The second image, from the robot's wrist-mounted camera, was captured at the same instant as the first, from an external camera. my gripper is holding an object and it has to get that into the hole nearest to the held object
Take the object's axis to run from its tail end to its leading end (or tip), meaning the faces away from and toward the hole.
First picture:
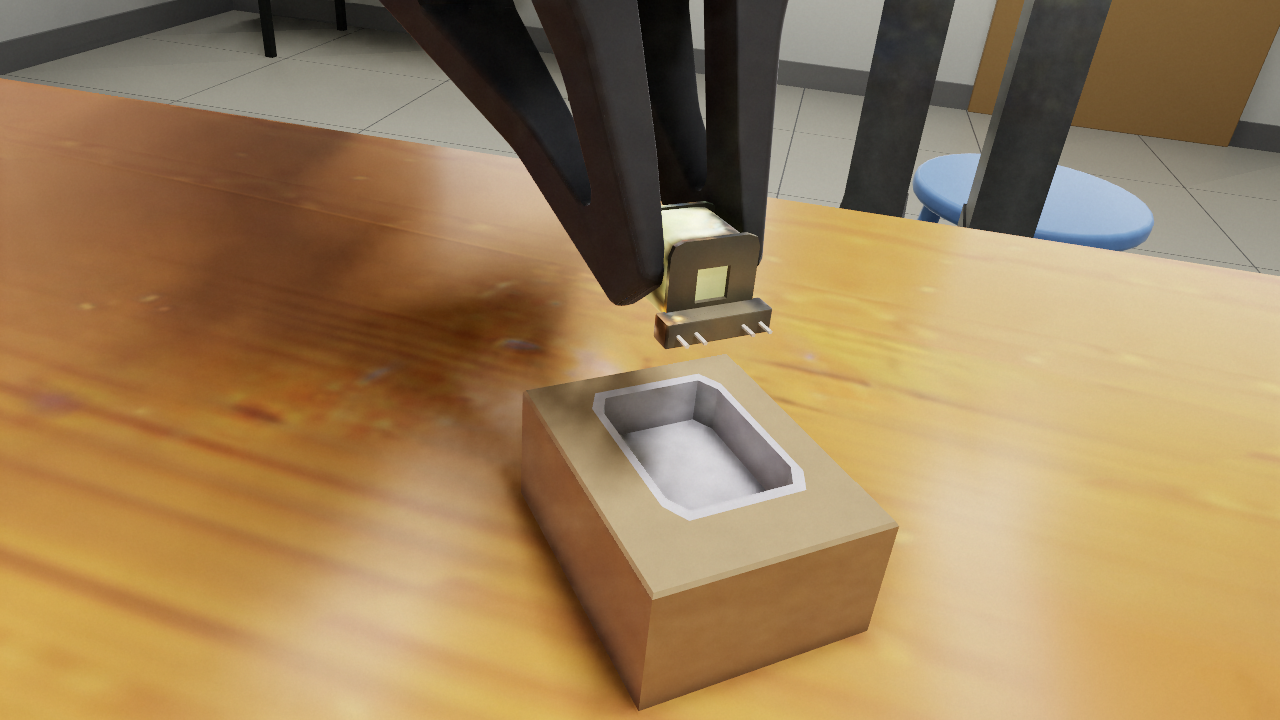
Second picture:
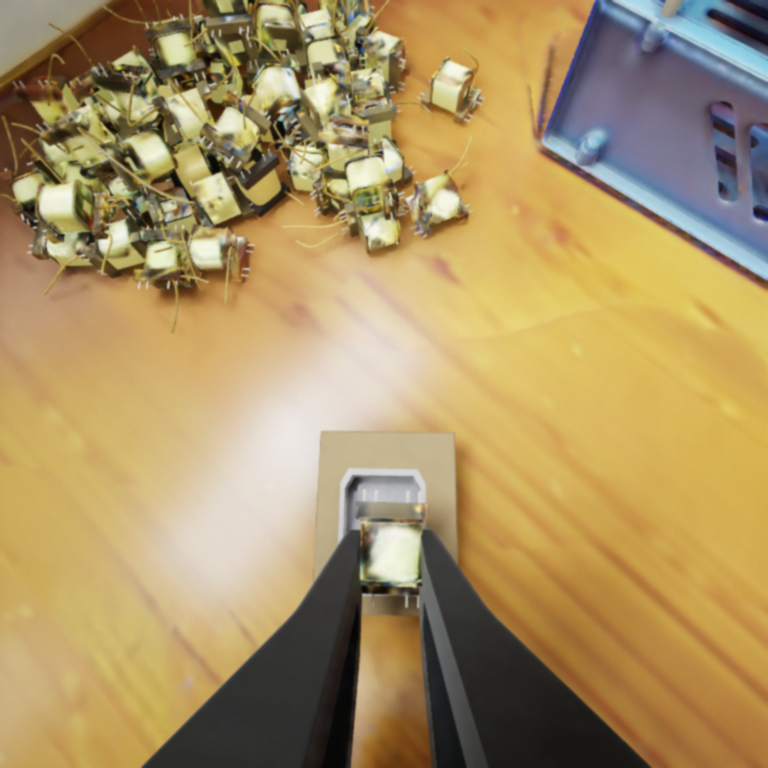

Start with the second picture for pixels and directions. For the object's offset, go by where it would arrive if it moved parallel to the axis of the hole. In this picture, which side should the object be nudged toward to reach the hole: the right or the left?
It should be nudged toward the left.
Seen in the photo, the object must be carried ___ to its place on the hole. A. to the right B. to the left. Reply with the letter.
B
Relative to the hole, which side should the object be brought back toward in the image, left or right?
Left
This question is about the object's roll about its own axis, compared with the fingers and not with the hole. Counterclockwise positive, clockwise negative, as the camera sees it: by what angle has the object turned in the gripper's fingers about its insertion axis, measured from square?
-2°
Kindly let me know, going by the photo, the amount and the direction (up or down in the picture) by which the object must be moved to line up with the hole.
Up, 2.9 mm
